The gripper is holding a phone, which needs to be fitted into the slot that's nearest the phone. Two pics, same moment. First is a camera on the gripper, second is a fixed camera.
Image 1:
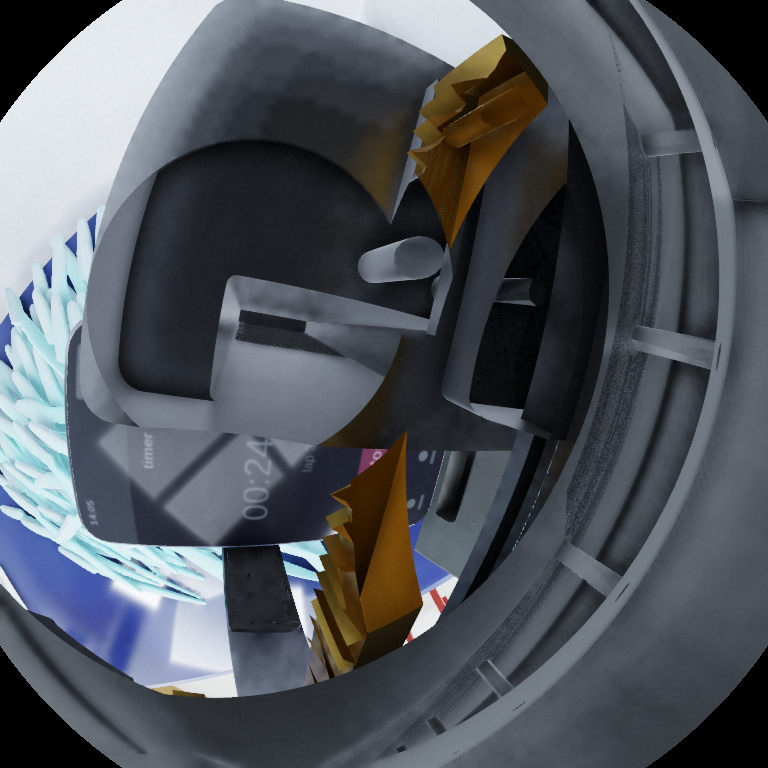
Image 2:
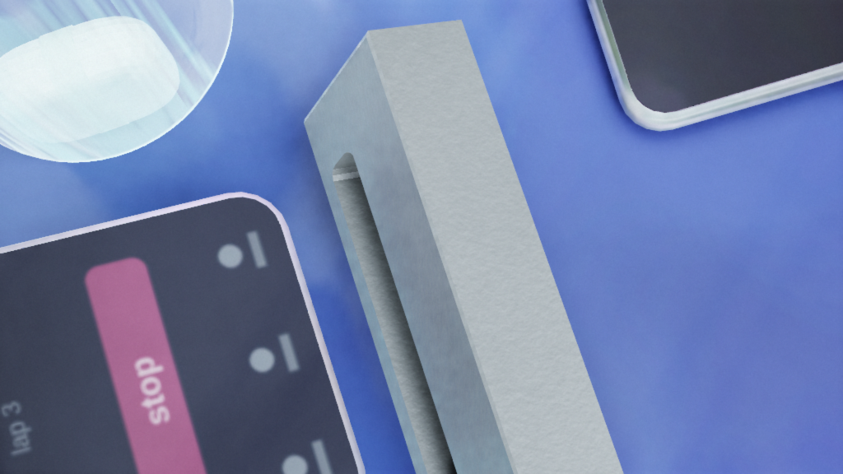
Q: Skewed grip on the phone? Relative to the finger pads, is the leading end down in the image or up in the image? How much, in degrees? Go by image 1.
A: 0°
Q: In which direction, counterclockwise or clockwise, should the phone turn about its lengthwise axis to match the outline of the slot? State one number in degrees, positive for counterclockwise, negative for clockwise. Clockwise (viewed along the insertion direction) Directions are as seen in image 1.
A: 0
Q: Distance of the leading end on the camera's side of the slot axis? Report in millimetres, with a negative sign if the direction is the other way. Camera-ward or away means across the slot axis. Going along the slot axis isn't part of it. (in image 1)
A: -3.3
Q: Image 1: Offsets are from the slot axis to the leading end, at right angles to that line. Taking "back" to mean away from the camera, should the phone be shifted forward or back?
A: forward
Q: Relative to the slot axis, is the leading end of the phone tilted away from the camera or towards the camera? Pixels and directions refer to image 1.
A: towards
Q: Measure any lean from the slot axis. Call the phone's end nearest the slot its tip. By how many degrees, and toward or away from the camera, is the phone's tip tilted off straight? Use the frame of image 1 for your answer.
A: 10 degrees, toward the camera.
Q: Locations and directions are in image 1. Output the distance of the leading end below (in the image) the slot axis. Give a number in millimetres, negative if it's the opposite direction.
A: -1.4
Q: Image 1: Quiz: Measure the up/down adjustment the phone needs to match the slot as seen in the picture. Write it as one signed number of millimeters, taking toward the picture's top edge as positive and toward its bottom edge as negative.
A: -1.4 mm
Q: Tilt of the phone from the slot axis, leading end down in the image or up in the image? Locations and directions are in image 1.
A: down
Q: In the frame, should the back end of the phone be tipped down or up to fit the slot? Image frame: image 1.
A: down
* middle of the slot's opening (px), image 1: [464, 449]
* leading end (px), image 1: [440, 450]
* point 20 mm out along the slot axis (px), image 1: [441, 453]
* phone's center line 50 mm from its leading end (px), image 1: [345, 453]
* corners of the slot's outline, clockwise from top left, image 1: [471, 367], [495, 373], [453, 524], [434, 513]
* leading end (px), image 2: [324, 347]
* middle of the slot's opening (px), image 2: [394, 326]
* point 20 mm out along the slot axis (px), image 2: [312, 344]
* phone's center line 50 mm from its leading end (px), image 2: [97, 410]
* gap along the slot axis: 16.1 mm
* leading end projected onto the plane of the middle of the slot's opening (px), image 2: [388, 332]
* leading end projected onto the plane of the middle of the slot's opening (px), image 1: [458, 447]
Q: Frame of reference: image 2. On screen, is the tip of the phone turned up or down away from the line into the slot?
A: up
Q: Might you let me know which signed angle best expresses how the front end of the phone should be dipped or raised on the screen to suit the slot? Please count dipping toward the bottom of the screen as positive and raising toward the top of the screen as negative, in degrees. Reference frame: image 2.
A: +3°
